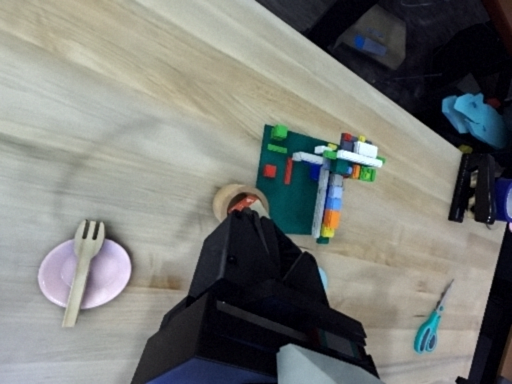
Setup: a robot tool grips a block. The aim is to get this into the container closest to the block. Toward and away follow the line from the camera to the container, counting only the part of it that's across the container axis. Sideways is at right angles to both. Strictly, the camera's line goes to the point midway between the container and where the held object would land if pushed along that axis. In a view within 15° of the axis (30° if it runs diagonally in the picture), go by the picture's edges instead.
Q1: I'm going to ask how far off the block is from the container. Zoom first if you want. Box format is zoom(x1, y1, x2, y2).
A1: zoom(190, 160, 290, 260)
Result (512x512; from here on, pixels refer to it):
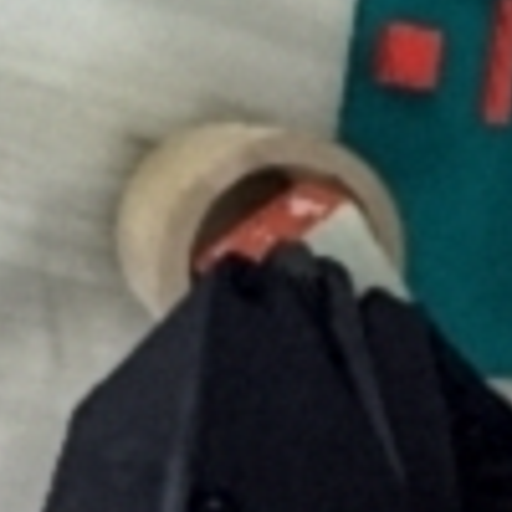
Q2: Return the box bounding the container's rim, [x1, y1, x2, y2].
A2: [190, 165, 379, 362]
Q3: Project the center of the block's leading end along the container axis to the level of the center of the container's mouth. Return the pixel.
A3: (280, 274)
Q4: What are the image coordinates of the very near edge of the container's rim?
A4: (204, 216)
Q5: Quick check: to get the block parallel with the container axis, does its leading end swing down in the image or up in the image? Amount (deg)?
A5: 0°
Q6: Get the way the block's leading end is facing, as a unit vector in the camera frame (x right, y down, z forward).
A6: [-0.37, -0.08, 0.93]
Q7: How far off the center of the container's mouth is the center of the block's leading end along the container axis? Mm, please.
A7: Hard to tell at this size: about 0 to 14 mm. A closer look would help.
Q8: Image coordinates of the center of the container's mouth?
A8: (288, 264)
